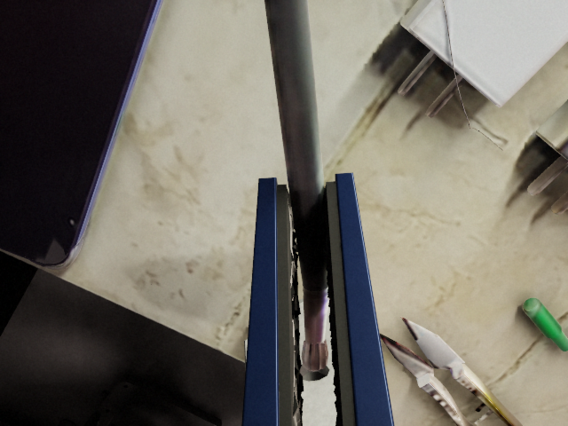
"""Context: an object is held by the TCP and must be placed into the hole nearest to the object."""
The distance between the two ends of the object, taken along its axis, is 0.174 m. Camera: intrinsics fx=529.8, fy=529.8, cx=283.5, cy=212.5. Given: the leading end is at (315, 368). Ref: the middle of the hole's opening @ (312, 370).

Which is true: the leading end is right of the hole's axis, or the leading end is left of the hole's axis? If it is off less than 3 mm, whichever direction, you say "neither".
neither
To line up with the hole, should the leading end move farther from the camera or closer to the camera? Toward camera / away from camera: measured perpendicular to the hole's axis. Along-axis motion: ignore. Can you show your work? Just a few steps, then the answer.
Leading end at (315, 368), hole at (312, 370)
Gap along the axis ≈ 19.7 mm
Pushed straight in, it lands at (317, 386)
Its miss has a component of 16.9 px closer to the camera
Scale that way ≈ 2.9 px/mm
Offset = 16.9 / 2.9 = 5.8 mm
So: Farther
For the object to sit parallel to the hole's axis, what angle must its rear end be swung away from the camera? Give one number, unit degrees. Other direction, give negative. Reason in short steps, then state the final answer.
If it were straight, the object would be seen about 18° from end-on
It's seen about 28° from end-on
Its rear end leans 28 - 18 = 10° farther from the camera, so its leading end points closer to the camera
So: -10
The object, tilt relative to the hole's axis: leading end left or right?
Left
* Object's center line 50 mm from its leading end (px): (308, 268)
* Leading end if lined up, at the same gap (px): (309, 350)
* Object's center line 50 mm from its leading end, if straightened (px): (307, 300)
